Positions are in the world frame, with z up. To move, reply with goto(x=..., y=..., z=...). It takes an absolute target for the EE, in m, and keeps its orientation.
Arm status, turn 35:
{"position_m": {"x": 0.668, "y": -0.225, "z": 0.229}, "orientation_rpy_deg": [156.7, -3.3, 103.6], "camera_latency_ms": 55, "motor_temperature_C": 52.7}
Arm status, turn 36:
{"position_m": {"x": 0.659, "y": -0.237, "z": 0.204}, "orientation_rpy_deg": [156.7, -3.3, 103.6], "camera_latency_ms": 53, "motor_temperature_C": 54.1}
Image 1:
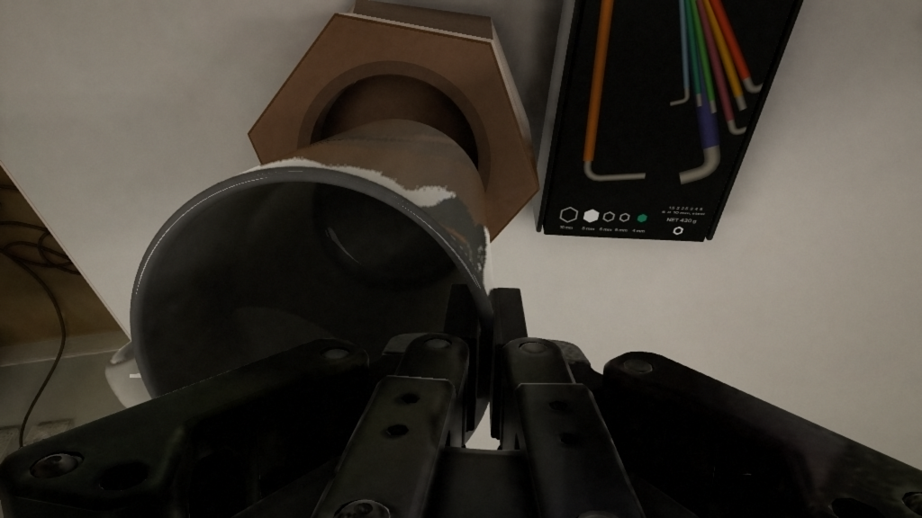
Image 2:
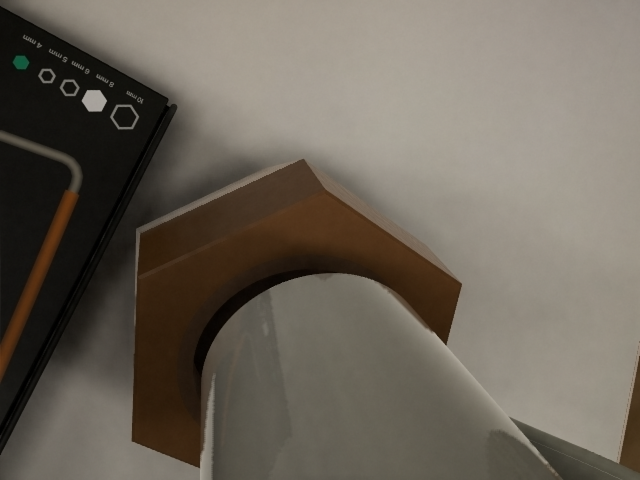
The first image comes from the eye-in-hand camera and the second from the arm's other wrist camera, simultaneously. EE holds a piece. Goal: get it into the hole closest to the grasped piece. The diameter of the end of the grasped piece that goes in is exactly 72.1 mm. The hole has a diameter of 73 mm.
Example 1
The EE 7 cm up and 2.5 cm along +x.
goto(x=0.684, y=-0.237, z=0.274)

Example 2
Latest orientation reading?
[156.7, -3.3, 103.6]
